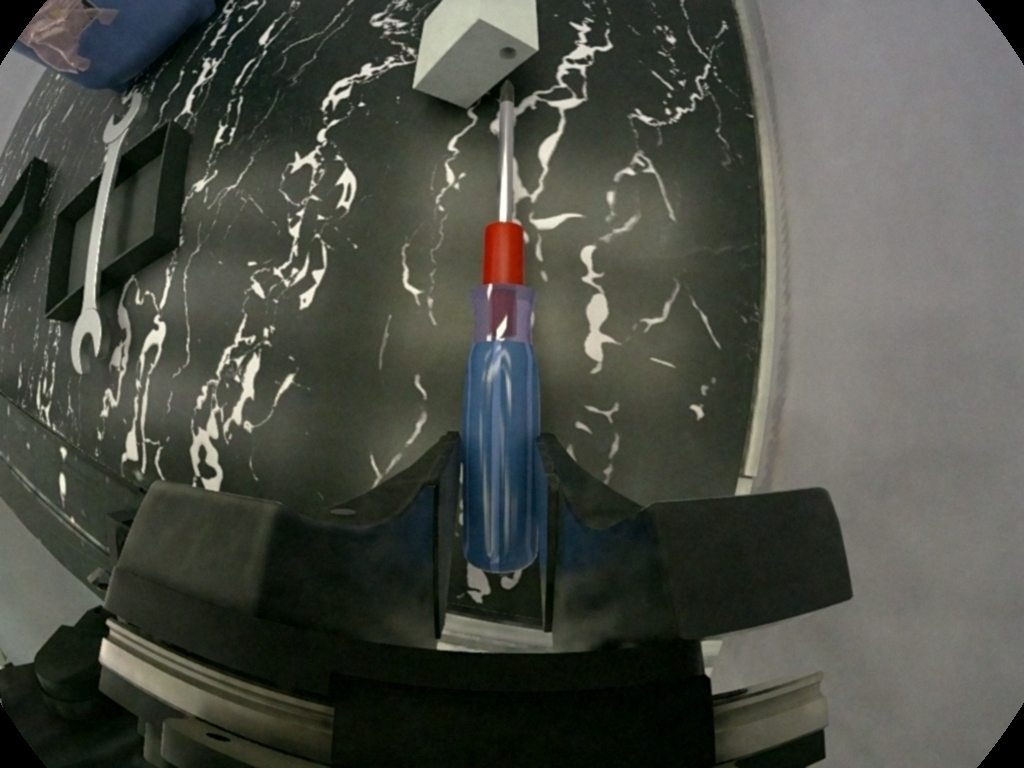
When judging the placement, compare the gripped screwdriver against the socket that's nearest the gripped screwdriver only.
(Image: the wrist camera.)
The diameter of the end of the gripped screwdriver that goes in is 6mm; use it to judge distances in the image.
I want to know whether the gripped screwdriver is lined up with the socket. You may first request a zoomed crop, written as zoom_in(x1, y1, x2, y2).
zoom_in(460, 10, 560, 110)
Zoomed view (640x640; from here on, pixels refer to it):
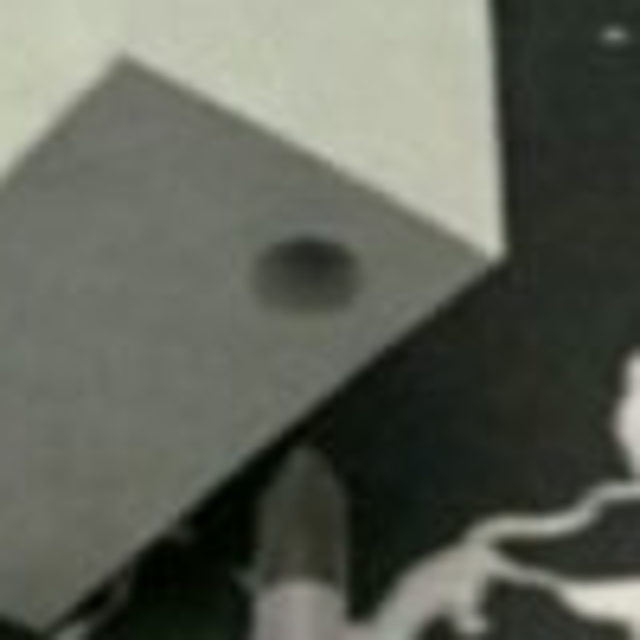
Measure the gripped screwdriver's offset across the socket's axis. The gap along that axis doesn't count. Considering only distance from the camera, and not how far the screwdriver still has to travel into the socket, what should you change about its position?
Move it closer to the camera
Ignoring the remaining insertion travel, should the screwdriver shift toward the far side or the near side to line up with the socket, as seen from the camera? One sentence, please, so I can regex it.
It should shift toward the near side.
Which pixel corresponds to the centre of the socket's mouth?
[306, 277]
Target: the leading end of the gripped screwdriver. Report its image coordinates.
[304, 450]
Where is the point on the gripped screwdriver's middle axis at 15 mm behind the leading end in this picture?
[300, 598]
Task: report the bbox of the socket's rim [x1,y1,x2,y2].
[247, 237, 366, 316]
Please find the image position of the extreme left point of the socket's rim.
[246, 277]
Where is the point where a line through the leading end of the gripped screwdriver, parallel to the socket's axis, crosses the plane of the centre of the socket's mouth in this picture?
[305, 326]
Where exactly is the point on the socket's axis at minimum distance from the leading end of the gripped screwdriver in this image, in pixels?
[306, 401]
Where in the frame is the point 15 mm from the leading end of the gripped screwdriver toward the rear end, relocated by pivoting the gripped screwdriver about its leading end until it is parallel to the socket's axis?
[303, 599]
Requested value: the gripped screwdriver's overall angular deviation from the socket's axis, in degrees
1°
